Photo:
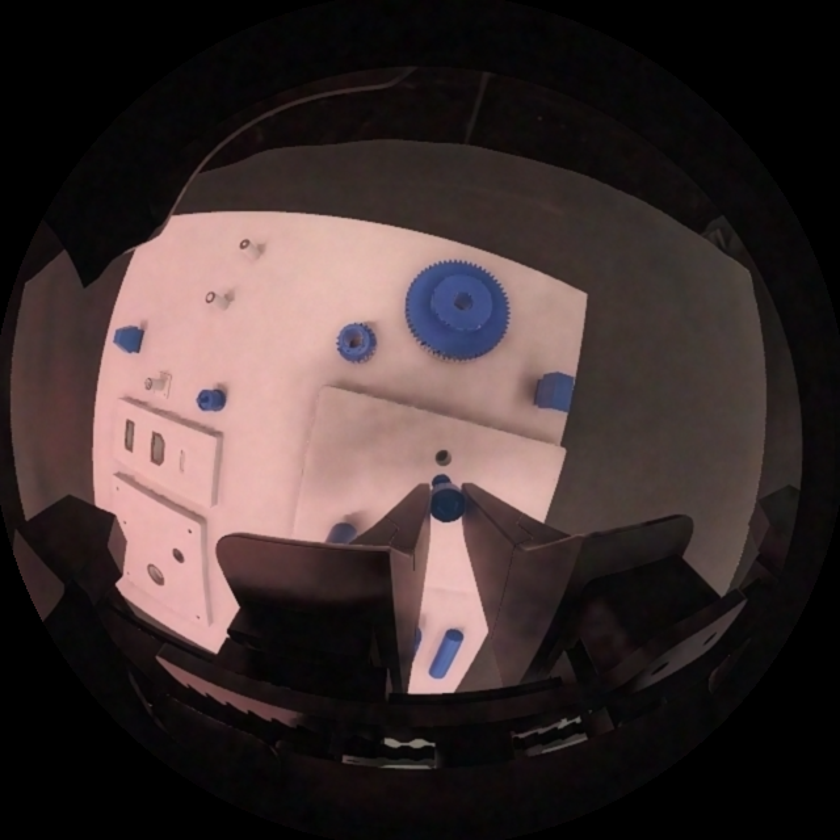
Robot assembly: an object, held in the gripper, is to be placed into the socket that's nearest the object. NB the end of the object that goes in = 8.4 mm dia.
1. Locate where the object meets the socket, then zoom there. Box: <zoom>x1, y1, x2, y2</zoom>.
<zoom>360, 390, 500, 530</zoom>
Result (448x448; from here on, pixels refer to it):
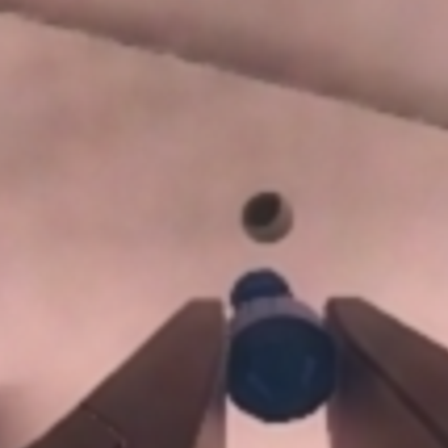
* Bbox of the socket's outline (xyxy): [241, 192, 293, 243]
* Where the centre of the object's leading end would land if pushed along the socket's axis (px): (231, 244)

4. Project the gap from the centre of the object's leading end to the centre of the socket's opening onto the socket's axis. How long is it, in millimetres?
Unclear from nearly end-on: probably 21 to 38 mm. A look from the side would settle it.

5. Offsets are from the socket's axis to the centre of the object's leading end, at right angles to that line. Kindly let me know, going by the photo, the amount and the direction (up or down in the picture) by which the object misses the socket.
Down, 4.4 mm
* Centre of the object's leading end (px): (260, 296)
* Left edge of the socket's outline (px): (241, 218)
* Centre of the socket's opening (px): (267, 218)
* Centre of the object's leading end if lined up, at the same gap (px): (305, 264)
